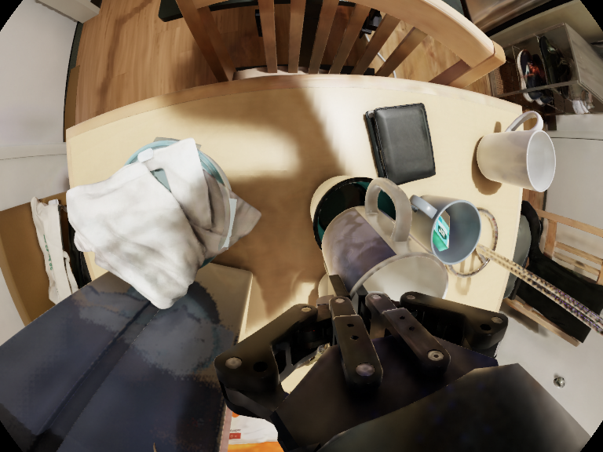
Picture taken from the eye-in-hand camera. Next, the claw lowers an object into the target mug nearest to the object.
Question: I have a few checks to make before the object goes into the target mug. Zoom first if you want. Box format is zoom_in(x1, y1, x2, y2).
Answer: zoom_in(240, 170, 420, 350)
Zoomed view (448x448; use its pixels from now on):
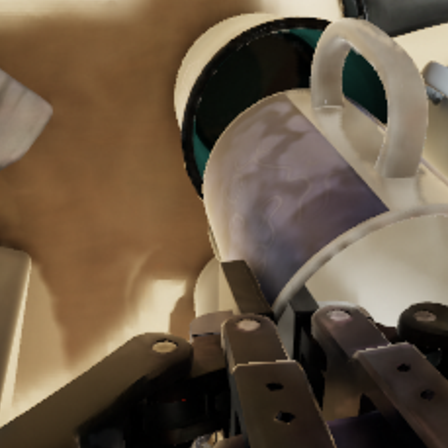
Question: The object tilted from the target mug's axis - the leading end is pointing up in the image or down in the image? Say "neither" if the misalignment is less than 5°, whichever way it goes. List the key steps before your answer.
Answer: Leading end at x=297, y=179
50 mm back along its center line: x=344, y=249
If it were straight, that would be at x=339, y=230
The difference has a component of 19.6 px down in the image
At about 2.92 px/mm, that's 19.6 / 2.92 = 6.7 mm
Its back end leans asin(6.7 / 50) = 8° that way, so its leading end points up in the image
Answer: up
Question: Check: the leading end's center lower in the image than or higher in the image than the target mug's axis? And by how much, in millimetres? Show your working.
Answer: Leading end at x=297, y=179, target mug at x=299, y=136
Gap along the axis ≈ 33.7 mm
Pushed straight in, it lands at x=277, y=155
Its miss has a component of 19.1 px down in the image
Scale that way ≈ 2.21 px/mm
Offset = 19.1 / 2.21 = 8.6 mm
Answer: lower, 8.6 mm
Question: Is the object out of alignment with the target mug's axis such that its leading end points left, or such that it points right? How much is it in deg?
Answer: left, 3°
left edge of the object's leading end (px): x=202, y=184
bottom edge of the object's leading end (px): x=287, y=260
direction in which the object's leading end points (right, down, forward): [-0.09, -0.38, 0.92]
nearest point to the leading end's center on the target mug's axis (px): x=323, y=158
